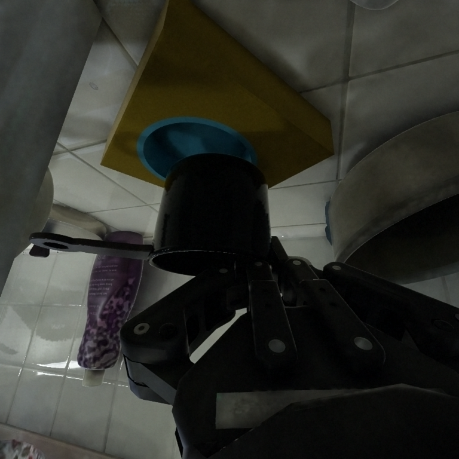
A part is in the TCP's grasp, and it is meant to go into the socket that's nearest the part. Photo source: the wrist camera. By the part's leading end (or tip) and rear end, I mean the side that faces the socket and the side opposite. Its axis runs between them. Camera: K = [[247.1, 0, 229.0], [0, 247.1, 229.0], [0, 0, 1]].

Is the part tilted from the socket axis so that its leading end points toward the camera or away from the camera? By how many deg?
Away, 1°
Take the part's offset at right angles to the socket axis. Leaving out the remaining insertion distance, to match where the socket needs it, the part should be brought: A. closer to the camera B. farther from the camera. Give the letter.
A
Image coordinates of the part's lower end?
(217, 182)
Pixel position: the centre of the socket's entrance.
(198, 162)
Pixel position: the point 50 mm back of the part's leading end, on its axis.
(212, 249)
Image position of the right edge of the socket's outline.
(250, 168)
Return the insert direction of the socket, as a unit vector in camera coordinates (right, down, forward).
[0.05, -0.94, 0.35]
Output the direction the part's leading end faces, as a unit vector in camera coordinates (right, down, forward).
[0.04, -0.93, 0.36]
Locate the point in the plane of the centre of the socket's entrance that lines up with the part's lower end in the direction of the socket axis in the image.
(218, 167)
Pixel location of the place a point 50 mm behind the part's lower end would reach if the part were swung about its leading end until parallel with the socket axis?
(212, 249)
